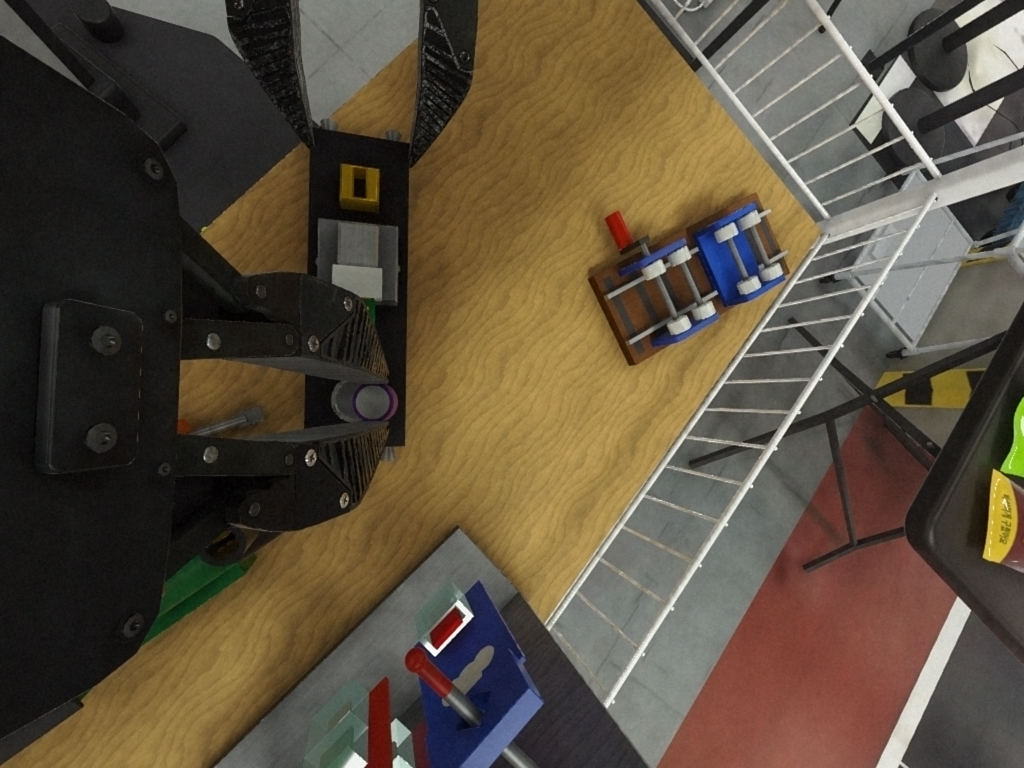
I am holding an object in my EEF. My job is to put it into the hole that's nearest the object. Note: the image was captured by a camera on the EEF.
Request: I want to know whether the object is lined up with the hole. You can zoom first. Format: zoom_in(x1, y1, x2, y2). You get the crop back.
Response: zoom_in(320, 340, 460, 480)
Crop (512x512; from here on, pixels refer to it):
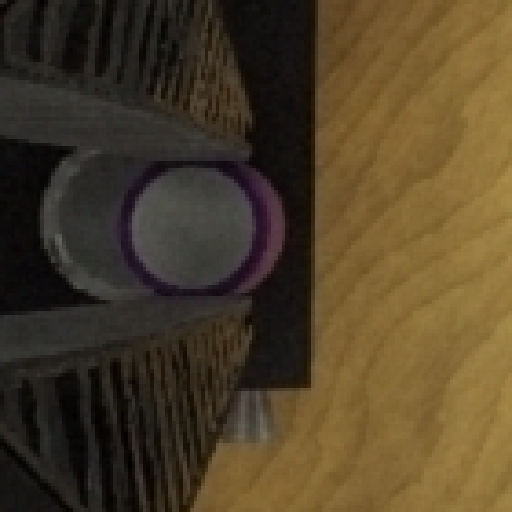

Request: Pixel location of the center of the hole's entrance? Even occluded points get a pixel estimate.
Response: [132, 217]

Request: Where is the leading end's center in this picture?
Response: [213, 228]

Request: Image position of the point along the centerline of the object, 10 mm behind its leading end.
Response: [192, 227]

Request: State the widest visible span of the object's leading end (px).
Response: 145 px

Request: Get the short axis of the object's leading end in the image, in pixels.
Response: 142 px

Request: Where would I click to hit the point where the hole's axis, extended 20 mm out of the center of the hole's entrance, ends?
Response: [127, 219]

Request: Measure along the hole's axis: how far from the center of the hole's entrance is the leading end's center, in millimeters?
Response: Hard to tell when looking along the axis: roughly 11 to 36 mm. A side view would settle it.

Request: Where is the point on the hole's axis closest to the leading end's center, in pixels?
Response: [128, 219]

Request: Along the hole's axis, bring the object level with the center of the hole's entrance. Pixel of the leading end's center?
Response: [211, 225]

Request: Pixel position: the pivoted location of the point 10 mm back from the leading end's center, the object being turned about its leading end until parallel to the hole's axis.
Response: [214, 229]

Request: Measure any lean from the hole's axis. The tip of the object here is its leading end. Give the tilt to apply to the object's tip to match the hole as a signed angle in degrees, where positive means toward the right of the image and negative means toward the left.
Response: -14°

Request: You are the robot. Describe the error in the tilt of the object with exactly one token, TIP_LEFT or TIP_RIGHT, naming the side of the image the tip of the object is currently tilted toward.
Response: TIP_RIGHT

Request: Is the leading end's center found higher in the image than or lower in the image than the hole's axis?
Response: Lower

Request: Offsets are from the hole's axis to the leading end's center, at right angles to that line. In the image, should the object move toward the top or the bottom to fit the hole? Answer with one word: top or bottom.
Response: top

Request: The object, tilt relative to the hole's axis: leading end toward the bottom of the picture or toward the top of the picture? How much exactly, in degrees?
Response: Down, 2°

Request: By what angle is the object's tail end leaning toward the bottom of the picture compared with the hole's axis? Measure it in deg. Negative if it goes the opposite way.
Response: -2
